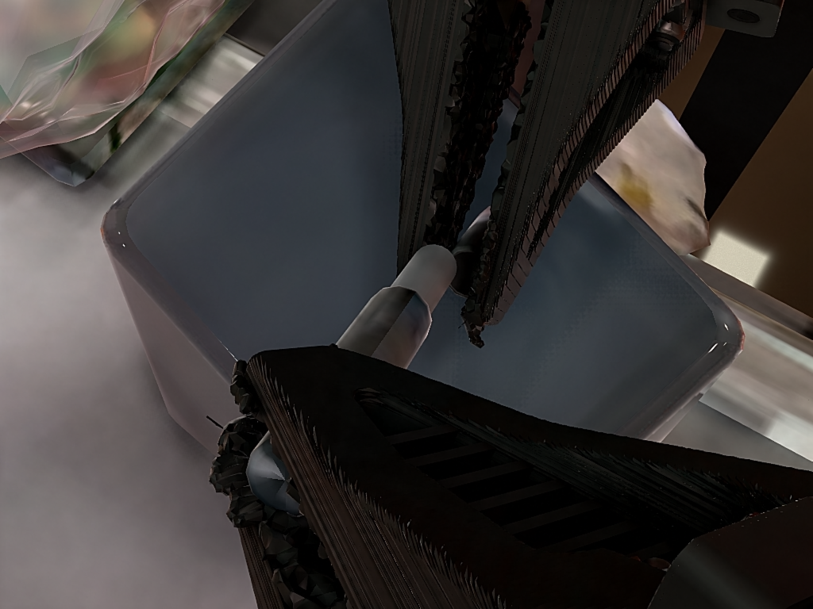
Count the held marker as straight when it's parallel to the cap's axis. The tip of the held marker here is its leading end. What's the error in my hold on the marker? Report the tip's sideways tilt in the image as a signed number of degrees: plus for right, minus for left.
-4°

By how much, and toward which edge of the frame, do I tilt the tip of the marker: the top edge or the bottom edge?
2° toward the top edge

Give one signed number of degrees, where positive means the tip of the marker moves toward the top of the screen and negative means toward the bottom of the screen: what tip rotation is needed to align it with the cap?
2

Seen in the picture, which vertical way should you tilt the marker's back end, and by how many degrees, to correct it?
Down, 2°

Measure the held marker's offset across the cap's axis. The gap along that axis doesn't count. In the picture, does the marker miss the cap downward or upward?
It misses upward in the picture.

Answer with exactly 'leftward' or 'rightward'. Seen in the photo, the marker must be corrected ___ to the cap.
rightward

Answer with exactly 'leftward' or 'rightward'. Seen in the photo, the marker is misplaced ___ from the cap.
leftward

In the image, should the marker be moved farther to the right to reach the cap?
Yes
